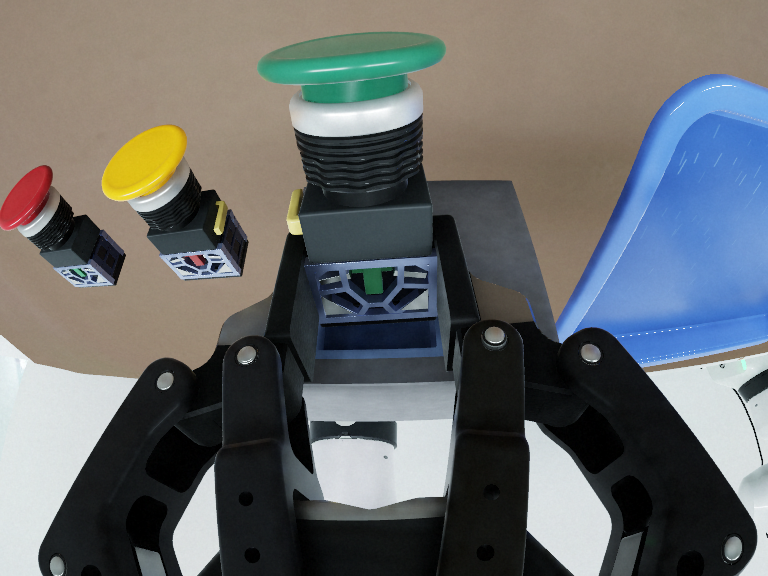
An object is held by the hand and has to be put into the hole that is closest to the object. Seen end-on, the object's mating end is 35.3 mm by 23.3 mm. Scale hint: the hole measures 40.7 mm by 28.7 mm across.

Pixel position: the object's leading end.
(377, 299)
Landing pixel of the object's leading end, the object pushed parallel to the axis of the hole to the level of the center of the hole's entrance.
(379, 308)
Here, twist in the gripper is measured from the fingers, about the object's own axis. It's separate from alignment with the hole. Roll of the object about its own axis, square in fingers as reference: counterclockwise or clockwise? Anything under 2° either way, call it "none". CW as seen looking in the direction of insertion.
none
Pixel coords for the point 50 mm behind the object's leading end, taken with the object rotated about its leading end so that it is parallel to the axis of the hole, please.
(362, 173)
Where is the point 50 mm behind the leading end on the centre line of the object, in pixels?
(361, 152)
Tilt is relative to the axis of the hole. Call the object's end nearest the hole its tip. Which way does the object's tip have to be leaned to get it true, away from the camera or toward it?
Away
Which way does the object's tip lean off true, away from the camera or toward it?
Toward
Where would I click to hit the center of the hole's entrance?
(371, 310)
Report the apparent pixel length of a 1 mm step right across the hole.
3.0
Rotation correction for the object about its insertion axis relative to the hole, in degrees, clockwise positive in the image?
+2
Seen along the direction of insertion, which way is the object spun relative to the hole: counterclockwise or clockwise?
It's spun counterclockwise.
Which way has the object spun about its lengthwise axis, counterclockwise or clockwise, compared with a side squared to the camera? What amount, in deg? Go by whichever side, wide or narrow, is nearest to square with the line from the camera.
clockwise, 4°
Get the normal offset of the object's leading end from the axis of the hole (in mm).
2 mm
